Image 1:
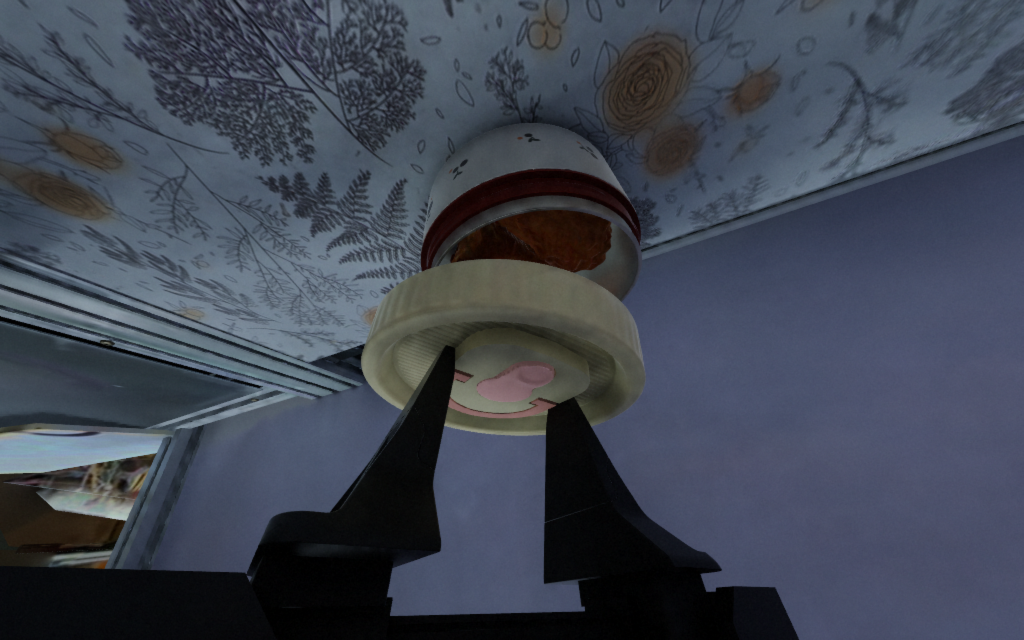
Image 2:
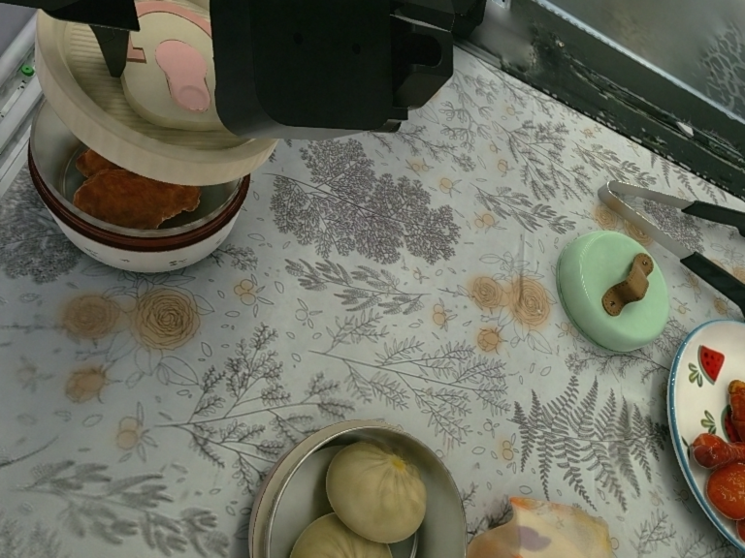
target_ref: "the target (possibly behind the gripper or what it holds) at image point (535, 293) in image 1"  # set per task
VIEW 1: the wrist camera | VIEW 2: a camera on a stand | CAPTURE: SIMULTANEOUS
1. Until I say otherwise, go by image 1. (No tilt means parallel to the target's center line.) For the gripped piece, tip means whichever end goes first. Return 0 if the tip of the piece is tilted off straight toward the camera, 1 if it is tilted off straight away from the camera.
1
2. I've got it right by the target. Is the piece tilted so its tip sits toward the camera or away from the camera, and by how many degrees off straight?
Tip away from the camera, 6°
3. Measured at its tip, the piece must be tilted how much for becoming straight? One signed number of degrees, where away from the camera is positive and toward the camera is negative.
-6°
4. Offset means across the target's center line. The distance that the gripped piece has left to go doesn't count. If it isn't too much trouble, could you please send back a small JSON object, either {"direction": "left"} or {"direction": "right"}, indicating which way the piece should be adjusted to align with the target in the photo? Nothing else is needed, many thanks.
{"direction": "right"}
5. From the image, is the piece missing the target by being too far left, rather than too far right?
Yes
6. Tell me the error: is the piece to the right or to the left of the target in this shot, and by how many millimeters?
To the left, 19 millimeters
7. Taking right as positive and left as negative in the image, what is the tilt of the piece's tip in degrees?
9°
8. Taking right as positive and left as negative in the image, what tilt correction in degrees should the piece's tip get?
-9°
